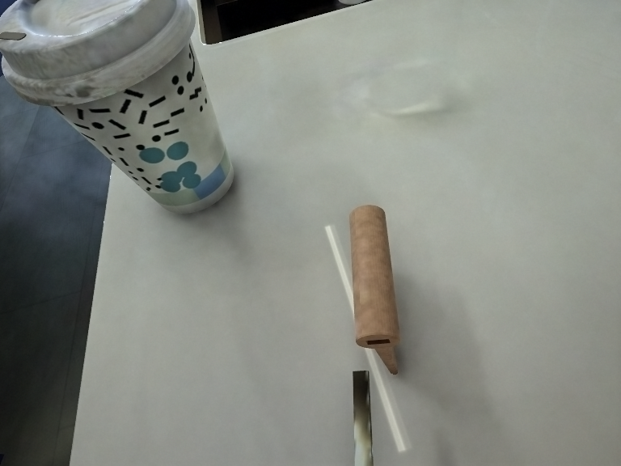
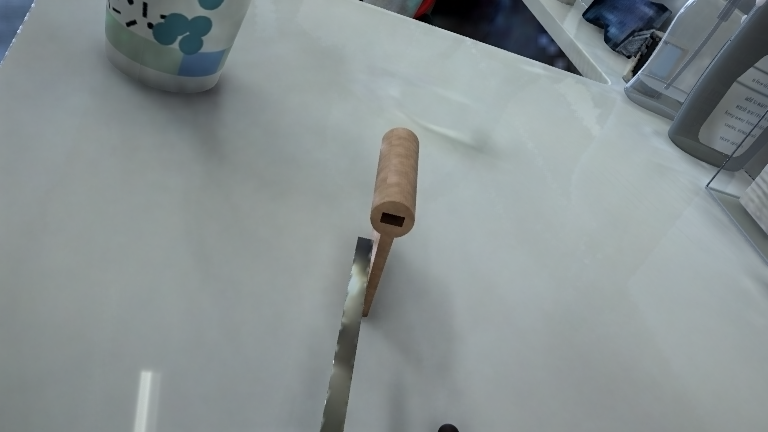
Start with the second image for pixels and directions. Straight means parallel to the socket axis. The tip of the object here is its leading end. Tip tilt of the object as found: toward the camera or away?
As found, the tip is tilted 2° away from the camera.

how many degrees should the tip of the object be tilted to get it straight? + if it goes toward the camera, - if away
+2°

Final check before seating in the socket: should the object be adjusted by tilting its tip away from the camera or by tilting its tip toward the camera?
It should be adjusted by tilting its tip 2° toward the camera.

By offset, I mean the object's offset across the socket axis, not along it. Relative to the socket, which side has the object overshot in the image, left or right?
Left

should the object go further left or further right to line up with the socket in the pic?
further right

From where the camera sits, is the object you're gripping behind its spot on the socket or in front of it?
Behind

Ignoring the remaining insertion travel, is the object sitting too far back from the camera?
Yes.

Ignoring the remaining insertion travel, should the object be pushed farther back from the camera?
No.
